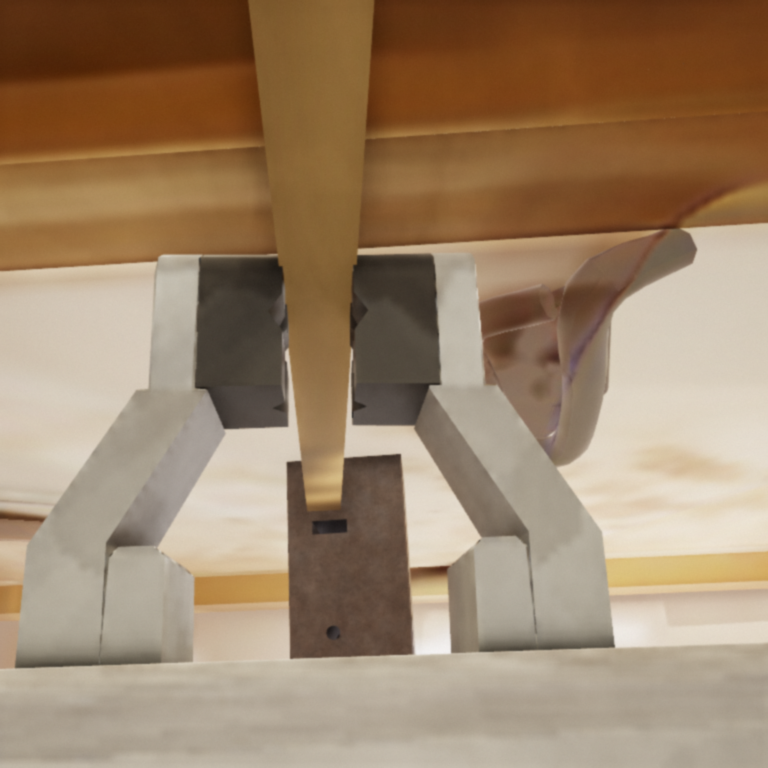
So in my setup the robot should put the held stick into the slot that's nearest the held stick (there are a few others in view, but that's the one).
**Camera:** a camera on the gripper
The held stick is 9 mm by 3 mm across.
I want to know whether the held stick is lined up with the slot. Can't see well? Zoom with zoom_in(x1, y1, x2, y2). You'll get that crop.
zoom_in(280, 460, 380, 560)
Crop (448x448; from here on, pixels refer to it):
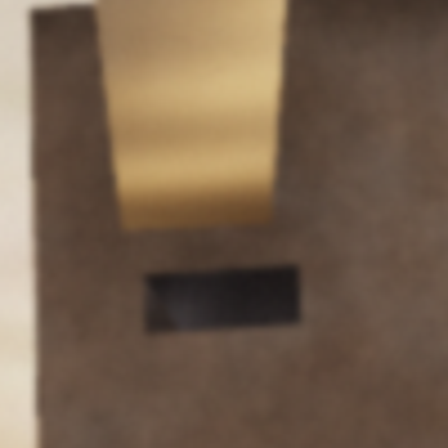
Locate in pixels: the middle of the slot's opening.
(222, 299)
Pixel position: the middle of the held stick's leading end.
(195, 202)
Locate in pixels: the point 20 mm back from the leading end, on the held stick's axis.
(193, 129)
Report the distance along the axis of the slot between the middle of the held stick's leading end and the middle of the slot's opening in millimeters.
Hard to tell from nearly end-on: probably 1 to 27 mm. A side view would help.
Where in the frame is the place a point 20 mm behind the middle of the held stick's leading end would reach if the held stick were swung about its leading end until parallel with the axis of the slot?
(154, 125)
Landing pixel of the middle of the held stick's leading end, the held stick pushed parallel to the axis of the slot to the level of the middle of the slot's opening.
(211, 231)
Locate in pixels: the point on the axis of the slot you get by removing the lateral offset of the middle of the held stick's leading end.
(207, 273)
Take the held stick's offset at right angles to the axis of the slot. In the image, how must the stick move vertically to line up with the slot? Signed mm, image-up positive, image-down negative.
-4.3 mm
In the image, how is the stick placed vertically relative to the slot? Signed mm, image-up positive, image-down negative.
+4.3 mm
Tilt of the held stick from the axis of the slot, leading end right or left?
left
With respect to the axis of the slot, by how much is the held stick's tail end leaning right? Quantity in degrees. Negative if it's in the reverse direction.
6
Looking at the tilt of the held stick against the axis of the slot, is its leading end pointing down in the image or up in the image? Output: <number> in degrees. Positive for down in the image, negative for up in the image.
-1
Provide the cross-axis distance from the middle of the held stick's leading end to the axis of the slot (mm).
4.4
